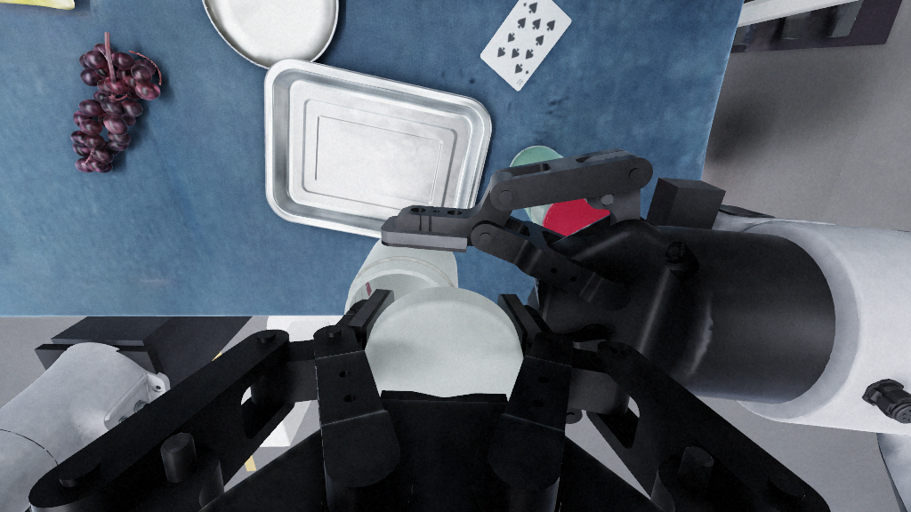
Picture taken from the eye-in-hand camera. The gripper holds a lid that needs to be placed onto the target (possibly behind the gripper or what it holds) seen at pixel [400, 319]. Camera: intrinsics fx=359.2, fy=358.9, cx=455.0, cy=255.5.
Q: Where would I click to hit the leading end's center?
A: [444, 352]
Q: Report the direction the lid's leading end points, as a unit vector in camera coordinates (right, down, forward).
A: [-0.01, -0.39, 0.92]
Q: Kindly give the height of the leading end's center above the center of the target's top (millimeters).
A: 19.7
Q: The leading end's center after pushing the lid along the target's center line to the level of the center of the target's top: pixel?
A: [445, 320]
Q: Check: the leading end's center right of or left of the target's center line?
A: Right
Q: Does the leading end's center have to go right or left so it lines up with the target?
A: Left
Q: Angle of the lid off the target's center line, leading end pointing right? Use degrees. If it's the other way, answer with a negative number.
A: 0
